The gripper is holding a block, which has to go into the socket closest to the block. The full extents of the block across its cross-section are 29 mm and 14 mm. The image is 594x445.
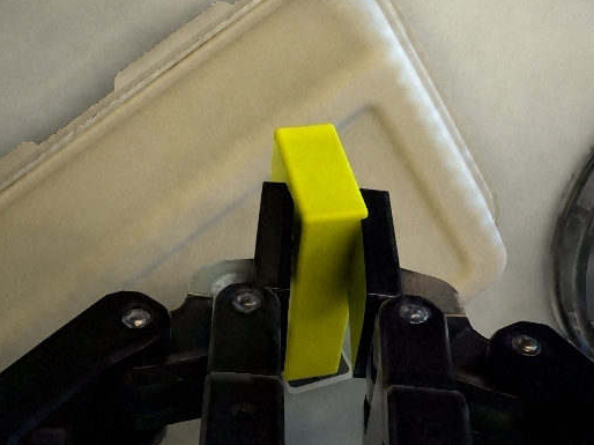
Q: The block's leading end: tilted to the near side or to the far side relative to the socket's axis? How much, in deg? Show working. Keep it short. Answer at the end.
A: Leading end at (297, 332)
50 mm back along its center line: (315, 195)
If it were straight, that would be at (315, 186)
The difference has a component of 8.5 px to the near side
At about 2.98 px/mm, that's 8.5 / 2.98 = 2.9 mm
Its back end leans asin(2.9 / 50) = 3° that way, so its leading end points to the far side
=> Far side, 3°
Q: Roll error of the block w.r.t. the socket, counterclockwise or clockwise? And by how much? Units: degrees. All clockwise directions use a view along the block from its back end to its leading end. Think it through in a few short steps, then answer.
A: Across its leading end, its midline runs from (271, 335) to (324, 328)
Matched to the socket, that would run from (272, 339) to (322, 325)
So it's rolled about 9° clockwise
=> Clockwise, 9°
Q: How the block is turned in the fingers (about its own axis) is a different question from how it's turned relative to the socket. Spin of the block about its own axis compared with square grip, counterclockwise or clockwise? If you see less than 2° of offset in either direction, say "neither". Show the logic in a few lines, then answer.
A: Across its leading end, its midline runs from (271, 335) to (324, 328)
Square in the fingers, that would run from (270, 330) to (324, 334)
So it's rolled about 15° counterclockwise
=> Counterclockwise
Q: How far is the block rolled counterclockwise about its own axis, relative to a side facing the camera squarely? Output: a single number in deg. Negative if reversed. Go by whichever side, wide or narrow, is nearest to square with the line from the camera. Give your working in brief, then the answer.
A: Across its leading end, its midline runs from (271, 335) to (324, 328)
Square to the camera, that would run from (271, 328) to (324, 335)
So it's rolled about 19° counterclockwise
=> +19
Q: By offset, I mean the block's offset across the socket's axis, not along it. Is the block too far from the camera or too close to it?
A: Too close to the camera, by 1.5 mm.
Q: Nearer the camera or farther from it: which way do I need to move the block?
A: Farther from it.
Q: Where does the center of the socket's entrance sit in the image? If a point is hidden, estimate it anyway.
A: (297, 333)
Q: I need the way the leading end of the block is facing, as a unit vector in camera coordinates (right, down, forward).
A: [-0.07, 0.72, 0.69]
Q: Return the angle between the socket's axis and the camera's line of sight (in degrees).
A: 40°
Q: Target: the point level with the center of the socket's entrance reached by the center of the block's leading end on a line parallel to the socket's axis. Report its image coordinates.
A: (297, 337)
